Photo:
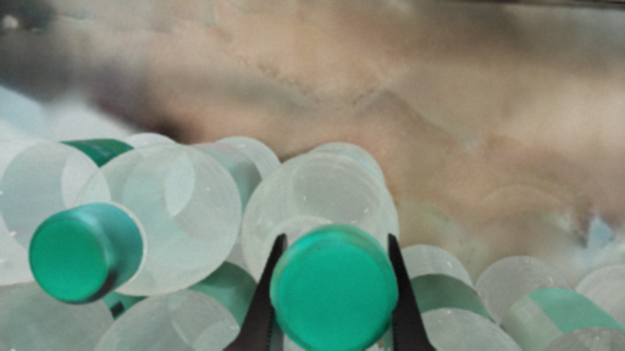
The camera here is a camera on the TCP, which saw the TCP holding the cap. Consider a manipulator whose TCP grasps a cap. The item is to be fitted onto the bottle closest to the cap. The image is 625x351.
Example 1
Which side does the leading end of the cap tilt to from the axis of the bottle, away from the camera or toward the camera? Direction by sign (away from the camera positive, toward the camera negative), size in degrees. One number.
6
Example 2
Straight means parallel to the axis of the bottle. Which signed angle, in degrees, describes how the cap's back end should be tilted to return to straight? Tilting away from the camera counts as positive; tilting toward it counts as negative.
+6°
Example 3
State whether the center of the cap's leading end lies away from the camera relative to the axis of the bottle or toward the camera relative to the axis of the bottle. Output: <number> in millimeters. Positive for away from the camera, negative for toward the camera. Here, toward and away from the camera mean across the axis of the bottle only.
-7.0
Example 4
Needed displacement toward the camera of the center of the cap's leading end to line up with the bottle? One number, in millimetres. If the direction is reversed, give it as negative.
-7.0
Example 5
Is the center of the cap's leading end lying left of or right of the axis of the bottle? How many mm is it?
10.0 mm right
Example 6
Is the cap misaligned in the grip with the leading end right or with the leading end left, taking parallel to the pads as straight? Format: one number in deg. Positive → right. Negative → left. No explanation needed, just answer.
0
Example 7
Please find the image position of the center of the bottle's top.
(300, 277)
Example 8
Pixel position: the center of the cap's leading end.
(336, 280)
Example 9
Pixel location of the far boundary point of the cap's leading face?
(320, 334)
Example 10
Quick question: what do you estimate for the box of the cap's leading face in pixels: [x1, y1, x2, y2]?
[280, 223, 394, 337]
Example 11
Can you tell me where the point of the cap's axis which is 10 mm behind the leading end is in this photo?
(334, 288)
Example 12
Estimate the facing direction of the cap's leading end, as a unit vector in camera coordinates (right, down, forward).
[0.11, 0.01, 0.99]
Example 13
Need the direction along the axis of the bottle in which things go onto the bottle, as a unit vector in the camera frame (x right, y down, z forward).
[0.11, -0.11, 0.99]
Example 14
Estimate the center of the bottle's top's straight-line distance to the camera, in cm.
14.6 cm
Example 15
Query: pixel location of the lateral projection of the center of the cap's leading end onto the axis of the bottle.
(294, 292)
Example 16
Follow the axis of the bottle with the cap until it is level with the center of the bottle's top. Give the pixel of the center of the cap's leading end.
(339, 265)
